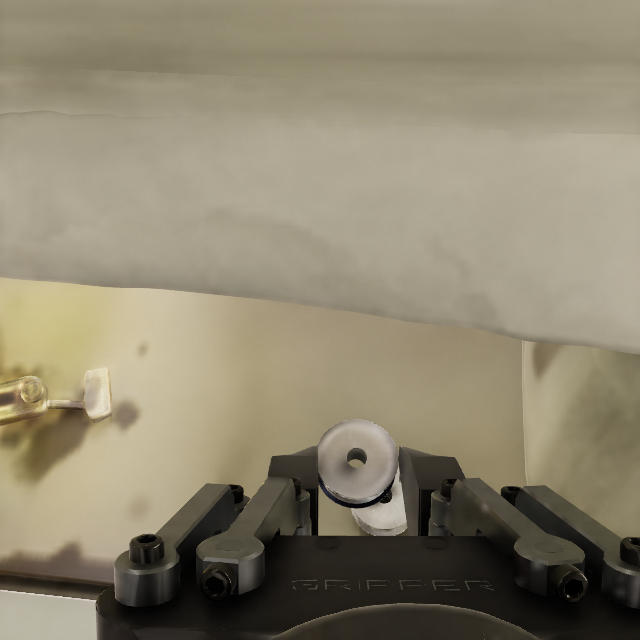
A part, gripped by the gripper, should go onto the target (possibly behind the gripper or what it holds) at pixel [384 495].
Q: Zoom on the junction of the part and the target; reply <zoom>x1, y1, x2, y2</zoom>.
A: <zoom>260, 340, 500, 580</zoom>
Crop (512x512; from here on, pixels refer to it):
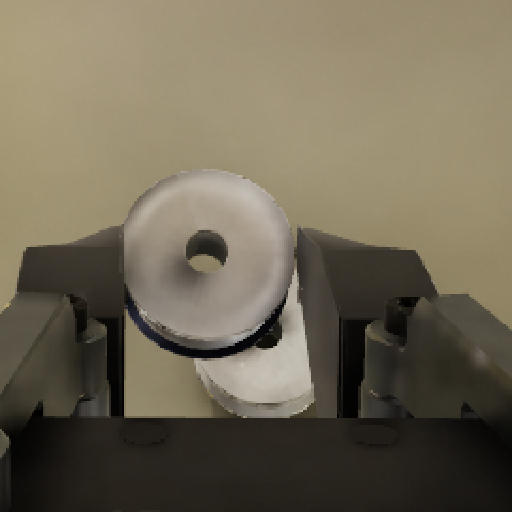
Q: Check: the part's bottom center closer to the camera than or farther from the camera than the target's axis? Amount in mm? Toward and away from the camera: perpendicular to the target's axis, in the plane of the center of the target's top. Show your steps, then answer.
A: Bottom at (203, 275), target at (264, 331)
Gap along the axis ≈ 43.6 mm
Pushed straight on, it lands at (206, 362)
Its miss has a component of 33.4 px closer to the camera
Scale that way ≈ 5.64 px/mm
Offset = 33.4 / 5.64 = 5.9 mm
=> closer, 5.9 mm
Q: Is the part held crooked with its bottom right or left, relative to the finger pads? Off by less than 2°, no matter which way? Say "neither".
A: neither
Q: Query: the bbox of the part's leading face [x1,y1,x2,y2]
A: [118, 195, 288, 359]
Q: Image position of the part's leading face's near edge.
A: (200, 360)
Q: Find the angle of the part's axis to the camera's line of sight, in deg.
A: 19°
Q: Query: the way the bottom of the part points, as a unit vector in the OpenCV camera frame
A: [0.00, 0.50, 0.86]
